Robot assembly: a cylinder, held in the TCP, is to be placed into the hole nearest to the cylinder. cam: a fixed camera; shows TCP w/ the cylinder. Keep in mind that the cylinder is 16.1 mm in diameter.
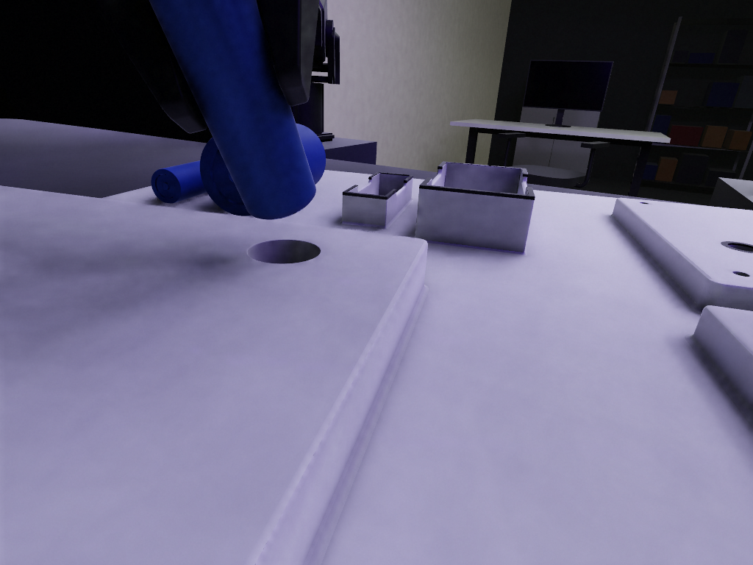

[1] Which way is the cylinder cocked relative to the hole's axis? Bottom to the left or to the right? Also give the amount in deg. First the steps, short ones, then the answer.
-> Bottom at (281,198)
30 mm back along its center line: (227,59)
If it were straight, that would be at (276,48)
The difference has a component of 47.1 px to the left
At about 5.53 px/mm, that's 47.1 / 5.53 = 8.5 mm
Its upper end leans asin(8.5 / 30) = 16° that way, so its bottom points to the right
Answer: Right, 16 degrees
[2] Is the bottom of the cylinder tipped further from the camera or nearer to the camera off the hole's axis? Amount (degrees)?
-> Further, 20 degrees
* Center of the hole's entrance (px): (284,250)
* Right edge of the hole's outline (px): (320,249)
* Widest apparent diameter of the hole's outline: 73 px
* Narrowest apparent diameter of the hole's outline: 23 px
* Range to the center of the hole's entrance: 10.7 cm
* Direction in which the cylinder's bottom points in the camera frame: [0.17, 0.69, 0.71]
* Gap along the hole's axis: 12.4 mm
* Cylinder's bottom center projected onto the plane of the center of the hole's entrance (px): (283,250)
